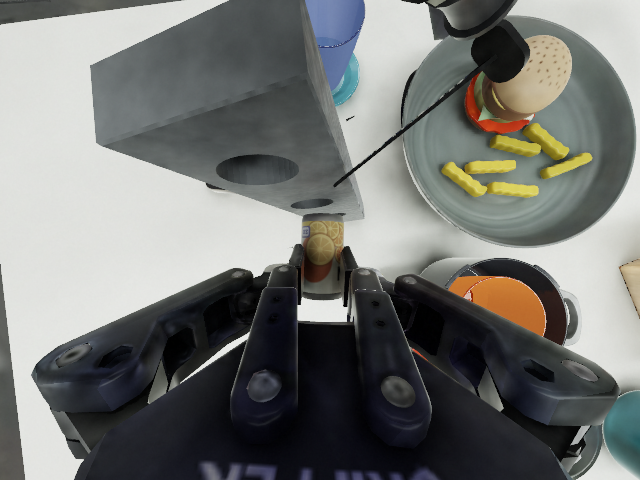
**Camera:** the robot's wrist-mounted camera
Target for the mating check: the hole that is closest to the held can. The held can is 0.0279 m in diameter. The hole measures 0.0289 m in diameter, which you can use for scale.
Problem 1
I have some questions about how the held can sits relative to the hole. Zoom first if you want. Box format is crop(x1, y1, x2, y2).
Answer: crop(230, 140, 420, 330)
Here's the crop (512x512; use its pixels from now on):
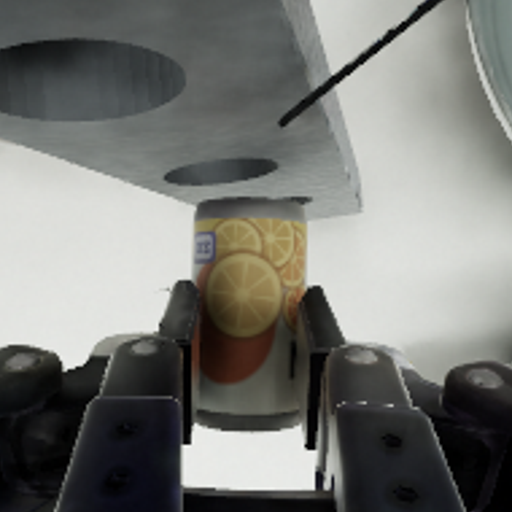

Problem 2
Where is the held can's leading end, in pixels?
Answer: [250, 206]

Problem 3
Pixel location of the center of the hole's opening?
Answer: [221, 173]

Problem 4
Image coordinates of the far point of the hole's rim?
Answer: [223, 183]

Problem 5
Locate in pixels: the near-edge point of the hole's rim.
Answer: [218, 159]

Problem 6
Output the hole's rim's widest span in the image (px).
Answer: 116 px

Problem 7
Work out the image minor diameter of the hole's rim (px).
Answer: 25 px

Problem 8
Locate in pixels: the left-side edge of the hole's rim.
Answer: [163, 179]

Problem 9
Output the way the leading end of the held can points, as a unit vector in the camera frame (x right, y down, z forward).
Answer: [0.02, -1.00, 0.05]

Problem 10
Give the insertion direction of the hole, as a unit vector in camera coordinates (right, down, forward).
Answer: [-0.12, -0.99, 0.04]

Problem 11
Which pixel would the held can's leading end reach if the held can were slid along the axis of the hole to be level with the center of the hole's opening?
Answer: [245, 167]

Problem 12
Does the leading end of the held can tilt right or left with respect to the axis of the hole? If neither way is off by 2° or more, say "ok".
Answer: right

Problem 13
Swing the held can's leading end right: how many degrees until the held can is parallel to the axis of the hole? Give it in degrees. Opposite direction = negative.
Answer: -8

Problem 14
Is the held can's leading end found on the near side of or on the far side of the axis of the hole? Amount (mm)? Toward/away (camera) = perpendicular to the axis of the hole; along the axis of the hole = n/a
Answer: Hard to tell from this view: somewhere between 15 mm to the near side and 1 mm to the near side. A closer look or another angle would help.

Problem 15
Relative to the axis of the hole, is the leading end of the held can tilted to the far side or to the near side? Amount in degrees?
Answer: far side, 1°
